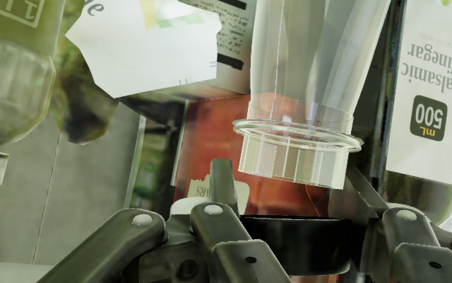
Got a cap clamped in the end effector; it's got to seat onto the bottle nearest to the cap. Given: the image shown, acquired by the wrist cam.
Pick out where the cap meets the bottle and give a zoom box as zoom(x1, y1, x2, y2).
zoom(210, 63, 430, 283)
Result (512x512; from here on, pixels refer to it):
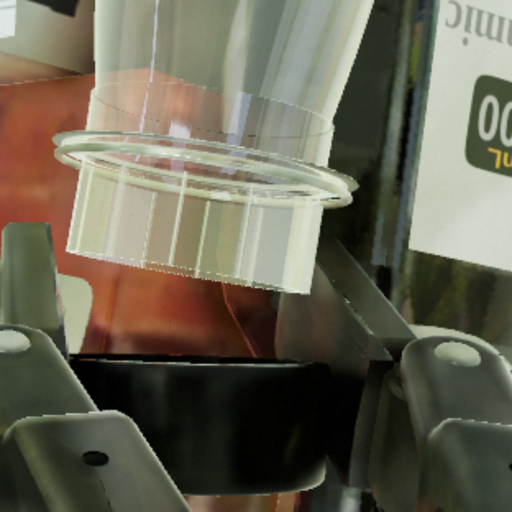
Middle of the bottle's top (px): [183, 272]
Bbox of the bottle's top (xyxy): [66, 250, 306, 293]
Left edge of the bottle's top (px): [64, 250]
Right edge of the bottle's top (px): [306, 293]
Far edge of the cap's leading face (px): [181, 353]
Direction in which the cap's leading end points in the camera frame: [0.03, -0.99, 0.12]
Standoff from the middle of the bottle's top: 12.0 mm
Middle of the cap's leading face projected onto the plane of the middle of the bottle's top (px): [194, 274]
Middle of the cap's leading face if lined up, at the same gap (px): [169, 355]

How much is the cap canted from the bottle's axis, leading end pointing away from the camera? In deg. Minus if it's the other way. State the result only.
0.7

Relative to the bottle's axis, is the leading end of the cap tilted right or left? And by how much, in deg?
Left, 8.7 degrees

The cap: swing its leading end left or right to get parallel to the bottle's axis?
Right

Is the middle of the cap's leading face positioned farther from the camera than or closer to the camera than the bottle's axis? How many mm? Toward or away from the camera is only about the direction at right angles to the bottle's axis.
Hard to tell from this view: somewhere between 13.0 mm closer and 17.0 mm farther. A closer look or another angle would help.

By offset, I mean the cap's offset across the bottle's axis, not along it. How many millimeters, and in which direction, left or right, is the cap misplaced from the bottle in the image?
1.6 mm, right

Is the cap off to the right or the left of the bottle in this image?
The right
